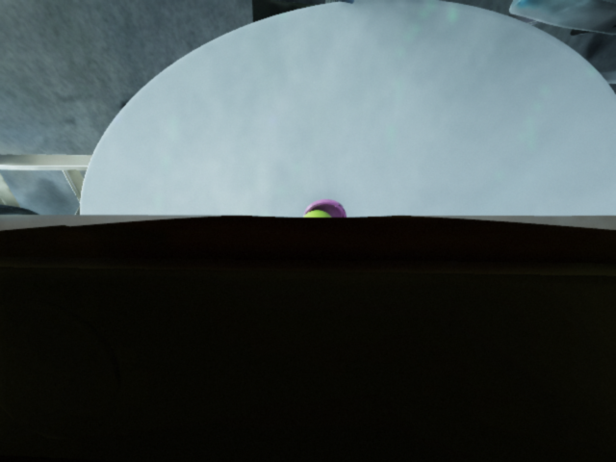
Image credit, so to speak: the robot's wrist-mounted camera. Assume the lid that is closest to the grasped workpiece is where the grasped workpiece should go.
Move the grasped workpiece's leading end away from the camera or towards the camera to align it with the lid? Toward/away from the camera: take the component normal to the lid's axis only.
Towards

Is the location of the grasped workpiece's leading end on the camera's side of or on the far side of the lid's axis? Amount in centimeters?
Far side, 0.26 cm

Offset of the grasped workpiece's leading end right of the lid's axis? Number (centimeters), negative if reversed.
-0.95
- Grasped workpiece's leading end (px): (317, 223)
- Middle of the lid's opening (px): (324, 219)
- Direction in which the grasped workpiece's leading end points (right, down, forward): [0.04, -0.48, 0.88]
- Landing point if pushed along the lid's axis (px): (317, 222)
